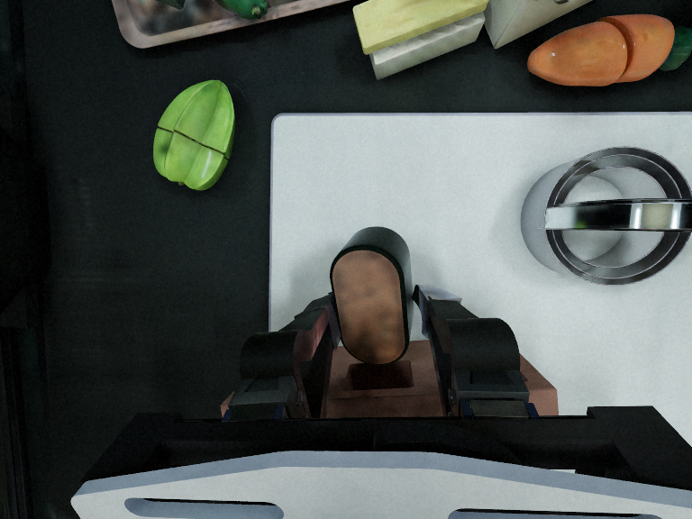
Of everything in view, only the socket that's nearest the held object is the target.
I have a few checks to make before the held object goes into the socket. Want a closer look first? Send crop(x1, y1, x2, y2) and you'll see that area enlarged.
crop(330, 180, 580, 430)
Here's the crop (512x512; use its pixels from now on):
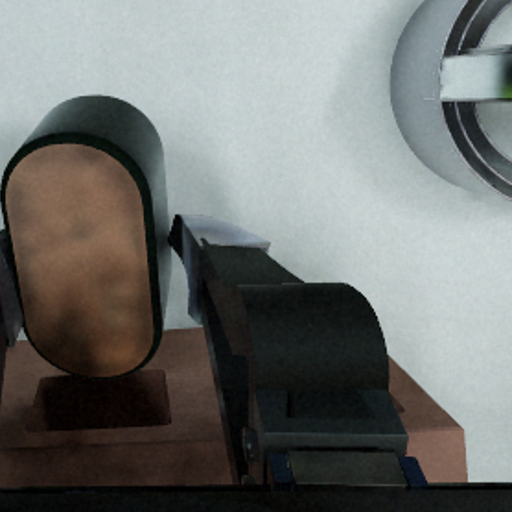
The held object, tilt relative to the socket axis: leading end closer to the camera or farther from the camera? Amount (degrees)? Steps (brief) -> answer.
If it were straight, the held object would be seen about 69° from end-on
It's seen about 54° from end-on
Its back end leans 69 - 54 = 15° closer to the camera, so its leading end points farther from the camera
=> 15 degrees farther
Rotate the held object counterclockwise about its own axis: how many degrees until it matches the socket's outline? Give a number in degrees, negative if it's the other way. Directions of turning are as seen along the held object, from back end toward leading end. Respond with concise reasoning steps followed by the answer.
Across its leading end, its midline runs from (79,341) to (133,344)
Matched to the socket, that would run from (78,344) to (133,341)
So it's rolled about 10° clockwise
=> 10
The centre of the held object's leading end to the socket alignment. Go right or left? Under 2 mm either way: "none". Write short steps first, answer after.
Leading end at (106,343), socket at (99,398)
Gap along the axis ≈ 16.0 mm
Pushed straight in, it lands at (112,397)
Its miss has a component of 13.1 px right
Scale that way ≈ 3.5 px/mm
Offset = 13.1 / 3.5 = 3.7 mm
=> left
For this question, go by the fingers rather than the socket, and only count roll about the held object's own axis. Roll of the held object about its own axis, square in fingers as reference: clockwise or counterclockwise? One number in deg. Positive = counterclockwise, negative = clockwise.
-10
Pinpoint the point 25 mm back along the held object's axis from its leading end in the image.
(96,266)
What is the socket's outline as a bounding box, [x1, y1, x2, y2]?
[23, 369, 172, 432]
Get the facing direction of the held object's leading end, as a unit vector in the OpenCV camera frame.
[0.14, 0.93, 0.35]
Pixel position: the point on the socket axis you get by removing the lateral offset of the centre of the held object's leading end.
(93,344)
